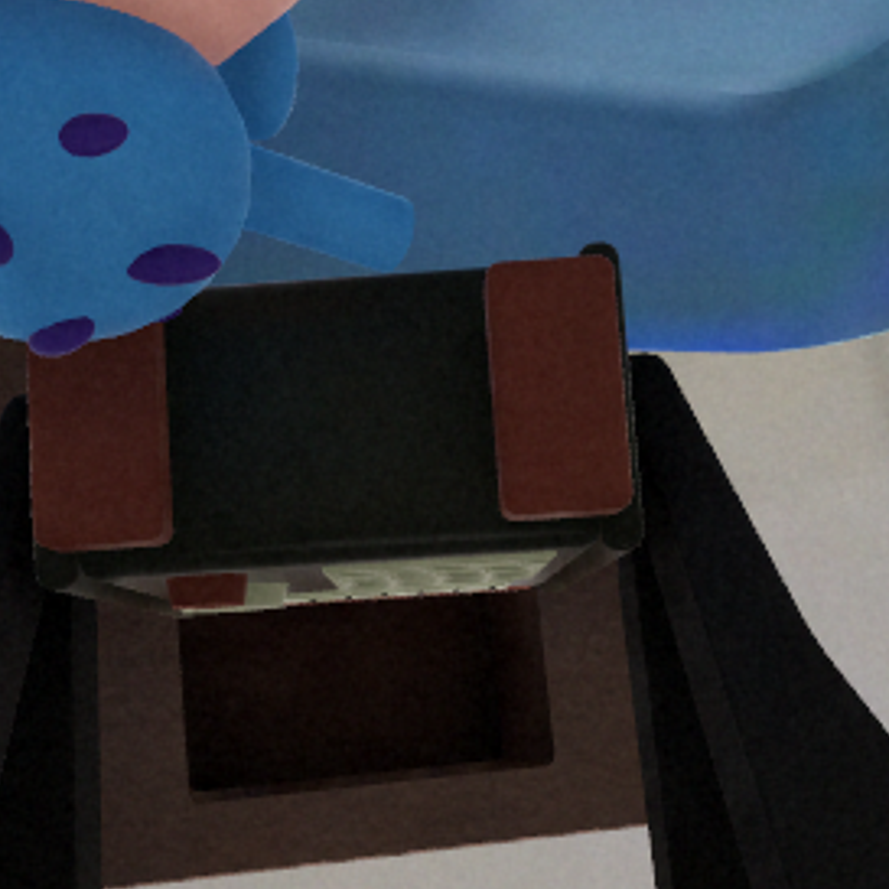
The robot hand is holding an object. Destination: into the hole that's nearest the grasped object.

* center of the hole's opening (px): (368, 682)
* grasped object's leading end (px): (364, 505)
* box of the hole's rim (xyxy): [175, 568, 556, 804]
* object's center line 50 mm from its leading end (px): (337, 431)
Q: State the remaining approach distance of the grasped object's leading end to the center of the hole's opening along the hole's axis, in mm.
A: Unclear when looking along the axis: probably 9 to 28 mm. A side view would settle it.
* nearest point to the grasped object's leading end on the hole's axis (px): (393, 677)
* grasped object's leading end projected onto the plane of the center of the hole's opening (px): (343, 531)
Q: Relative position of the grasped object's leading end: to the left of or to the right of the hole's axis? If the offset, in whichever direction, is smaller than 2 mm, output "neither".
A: left
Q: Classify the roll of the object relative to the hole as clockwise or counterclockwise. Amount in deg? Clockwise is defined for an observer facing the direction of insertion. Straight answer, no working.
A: clockwise, 1°
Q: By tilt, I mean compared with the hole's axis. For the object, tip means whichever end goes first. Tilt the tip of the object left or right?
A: Left
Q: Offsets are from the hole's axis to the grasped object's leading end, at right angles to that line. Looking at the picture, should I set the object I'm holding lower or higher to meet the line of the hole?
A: lower
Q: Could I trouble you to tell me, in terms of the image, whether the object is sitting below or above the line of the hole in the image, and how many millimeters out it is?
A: Above, 21.5 mm
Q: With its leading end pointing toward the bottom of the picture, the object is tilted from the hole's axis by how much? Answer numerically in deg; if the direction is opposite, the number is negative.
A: -2
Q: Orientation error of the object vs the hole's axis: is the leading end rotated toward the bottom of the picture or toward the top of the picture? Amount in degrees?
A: up, 2°
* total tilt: 11°
